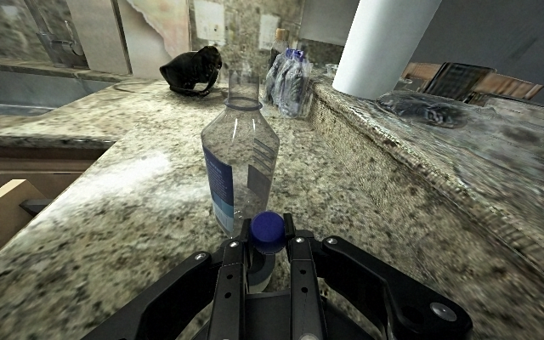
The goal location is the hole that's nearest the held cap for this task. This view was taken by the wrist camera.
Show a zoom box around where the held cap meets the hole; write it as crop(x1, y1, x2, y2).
crop(210, 210, 320, 320)
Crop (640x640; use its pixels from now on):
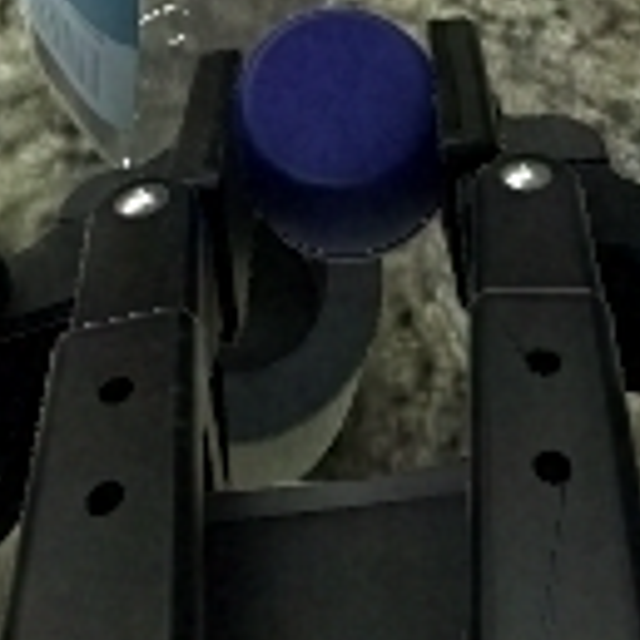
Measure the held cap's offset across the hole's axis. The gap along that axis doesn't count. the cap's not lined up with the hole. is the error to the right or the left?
to the right
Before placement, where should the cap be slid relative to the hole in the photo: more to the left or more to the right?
It should be slid more to the left.
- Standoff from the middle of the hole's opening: 36 mm
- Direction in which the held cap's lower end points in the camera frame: [0.03, 0.71, 0.71]
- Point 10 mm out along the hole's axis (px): [238, 241]
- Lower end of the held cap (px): [349, 159]
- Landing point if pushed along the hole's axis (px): [322, 268]
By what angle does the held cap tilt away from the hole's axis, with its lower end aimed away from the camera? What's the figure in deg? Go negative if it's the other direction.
8
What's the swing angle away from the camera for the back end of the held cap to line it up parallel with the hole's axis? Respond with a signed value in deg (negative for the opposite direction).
8
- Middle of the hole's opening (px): [234, 269]
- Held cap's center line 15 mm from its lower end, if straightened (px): [363, 103]
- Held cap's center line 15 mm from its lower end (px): [345, 113]
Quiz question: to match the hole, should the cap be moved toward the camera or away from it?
Toward it
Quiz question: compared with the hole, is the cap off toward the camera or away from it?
Away from it
